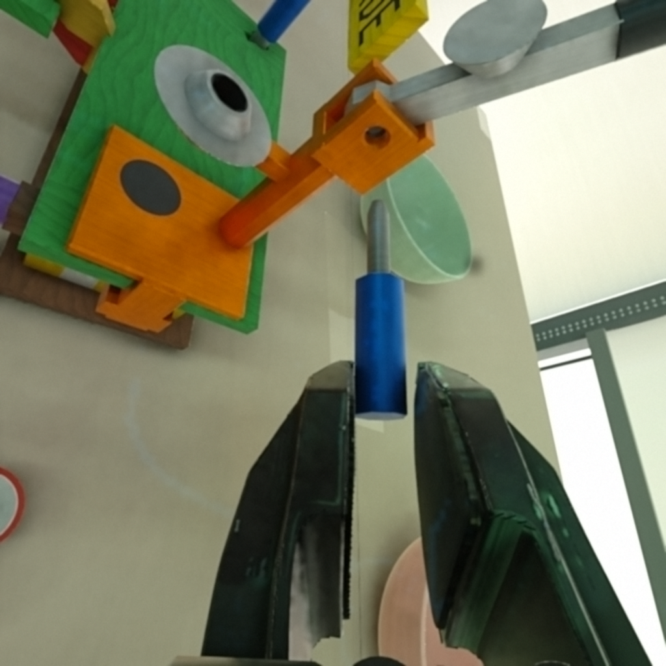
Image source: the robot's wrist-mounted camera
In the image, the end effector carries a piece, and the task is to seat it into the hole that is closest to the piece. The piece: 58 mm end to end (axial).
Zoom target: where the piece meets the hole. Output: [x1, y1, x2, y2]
[280, 90, 500, 310]
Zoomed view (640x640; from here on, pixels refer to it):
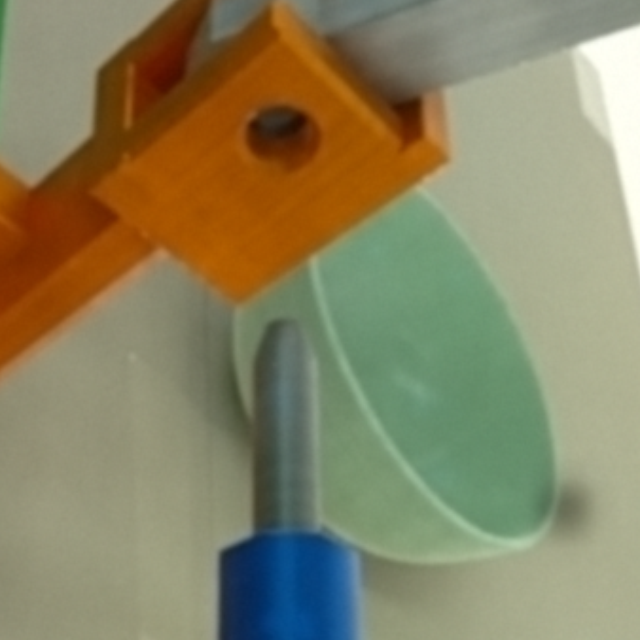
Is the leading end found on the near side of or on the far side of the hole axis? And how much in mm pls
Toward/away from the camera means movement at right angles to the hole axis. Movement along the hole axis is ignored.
Far side, 5 mm
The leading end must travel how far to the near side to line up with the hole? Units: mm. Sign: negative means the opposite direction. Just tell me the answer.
5
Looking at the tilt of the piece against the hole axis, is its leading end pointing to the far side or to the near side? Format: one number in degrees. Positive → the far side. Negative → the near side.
-6
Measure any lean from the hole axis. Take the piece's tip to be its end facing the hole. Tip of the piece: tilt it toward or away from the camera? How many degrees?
Away, 6°
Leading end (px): [283, 327]
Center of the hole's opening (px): [278, 139]
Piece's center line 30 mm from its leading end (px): [286, 620]
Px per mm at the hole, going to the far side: 8.6
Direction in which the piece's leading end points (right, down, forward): [0.02, -0.94, 0.33]
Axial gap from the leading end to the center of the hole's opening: 19 mm
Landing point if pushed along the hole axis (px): [280, 183]
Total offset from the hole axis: 5 mm
